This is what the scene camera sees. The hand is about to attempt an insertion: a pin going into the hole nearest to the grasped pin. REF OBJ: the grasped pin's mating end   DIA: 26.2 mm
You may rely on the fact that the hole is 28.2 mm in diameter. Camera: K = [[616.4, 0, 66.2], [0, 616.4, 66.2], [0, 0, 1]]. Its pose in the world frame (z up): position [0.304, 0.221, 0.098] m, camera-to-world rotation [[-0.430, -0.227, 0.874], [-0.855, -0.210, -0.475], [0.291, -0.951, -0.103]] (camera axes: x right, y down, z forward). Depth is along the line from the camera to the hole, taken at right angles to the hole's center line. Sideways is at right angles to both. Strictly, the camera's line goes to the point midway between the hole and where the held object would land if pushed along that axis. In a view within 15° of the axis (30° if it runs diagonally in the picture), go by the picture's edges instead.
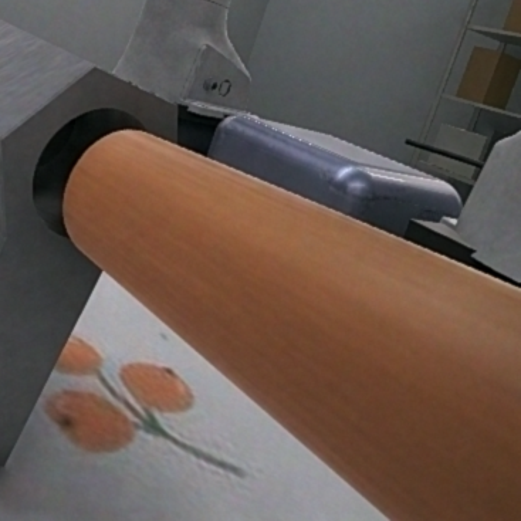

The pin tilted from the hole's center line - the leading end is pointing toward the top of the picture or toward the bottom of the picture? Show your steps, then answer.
Leading end at (118, 193)
50 mm back along its center line: (335, 329)
If it were straight, that would be at (324, 359)
The difference has a component of 30.3 px toward the top of the picture
At about 8.22 px/mm, that's 30.3 / 8.22 = 3.7 mm
Its rear end leans asin(3.7 / 50) = 4° that way, so its leading end points toward the bottom of the picture
Answer: down
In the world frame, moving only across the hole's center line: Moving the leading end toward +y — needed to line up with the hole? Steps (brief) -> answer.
Move toward the bottom of the picture ≈ -0.1 mm, along [0.00, 0.42, -0.91]
Move further from the camera ≈ -2.1 mm, along [0.00, -0.91, -0.42]
y: -0.1 × 0.42 + -2.1 × -0.91 = 1.9 mm
Answer: yes
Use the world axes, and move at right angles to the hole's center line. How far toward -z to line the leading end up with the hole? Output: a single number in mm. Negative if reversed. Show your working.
Move toward the bottom of the picture ≈ -0.1 mm, along [0.00, 0.42, -0.91]
Move further from the camera ≈ -2.1 mm, along [0.00, -0.91, -0.42]
z: -0.1 × -0.91 + -2.1 × -0.42 = 1.0 mm
Answer: -1.0
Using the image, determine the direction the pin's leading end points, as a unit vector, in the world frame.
[1.00, 0.00, -0.08]
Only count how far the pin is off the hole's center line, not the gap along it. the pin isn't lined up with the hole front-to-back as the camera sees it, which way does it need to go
forward, toward the camera
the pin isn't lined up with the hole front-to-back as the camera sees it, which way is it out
back, away from the camera
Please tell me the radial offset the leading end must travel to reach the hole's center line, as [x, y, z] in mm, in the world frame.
[0.0, 1.9, 0.9]
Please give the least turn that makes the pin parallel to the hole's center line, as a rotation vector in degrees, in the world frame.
[0, -5, 0]
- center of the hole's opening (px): (96, 174)
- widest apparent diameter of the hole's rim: 141 px
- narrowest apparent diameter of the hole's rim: 110 px
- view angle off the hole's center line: 37°
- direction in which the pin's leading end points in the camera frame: [-0.46, -0.15, 0.88]
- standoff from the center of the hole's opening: 6.7 mm
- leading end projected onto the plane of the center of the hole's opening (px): (102, 180)
